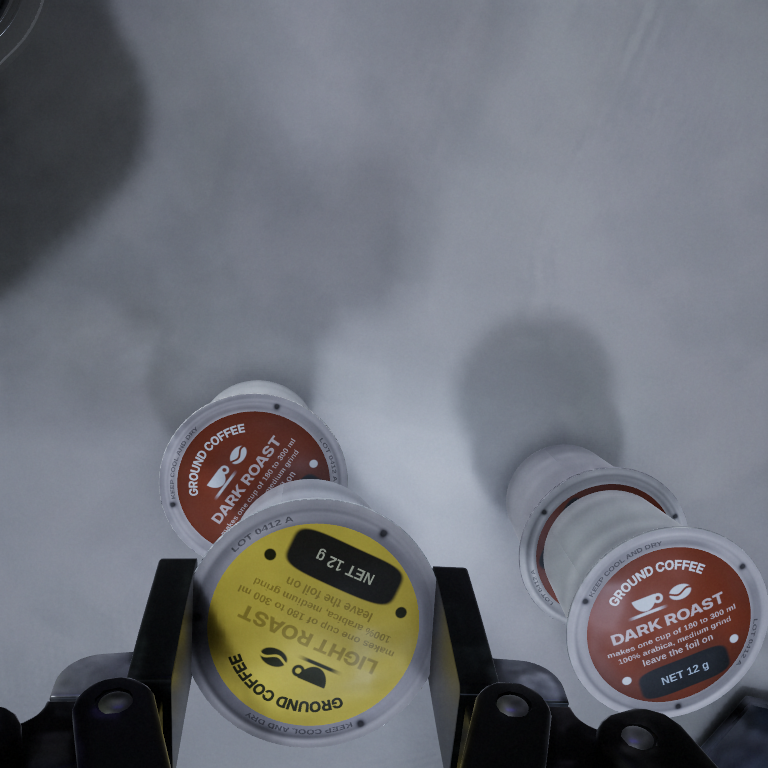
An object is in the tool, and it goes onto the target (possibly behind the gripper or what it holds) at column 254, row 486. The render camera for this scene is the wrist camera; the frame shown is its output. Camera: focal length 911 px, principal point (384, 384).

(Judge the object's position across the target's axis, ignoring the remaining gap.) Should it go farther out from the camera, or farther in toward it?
Farther in toward the camera, 6.8 mm.
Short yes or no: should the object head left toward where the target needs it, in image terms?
Yes
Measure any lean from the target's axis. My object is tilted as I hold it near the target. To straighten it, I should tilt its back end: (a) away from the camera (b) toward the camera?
a
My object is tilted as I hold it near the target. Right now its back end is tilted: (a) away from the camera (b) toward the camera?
b
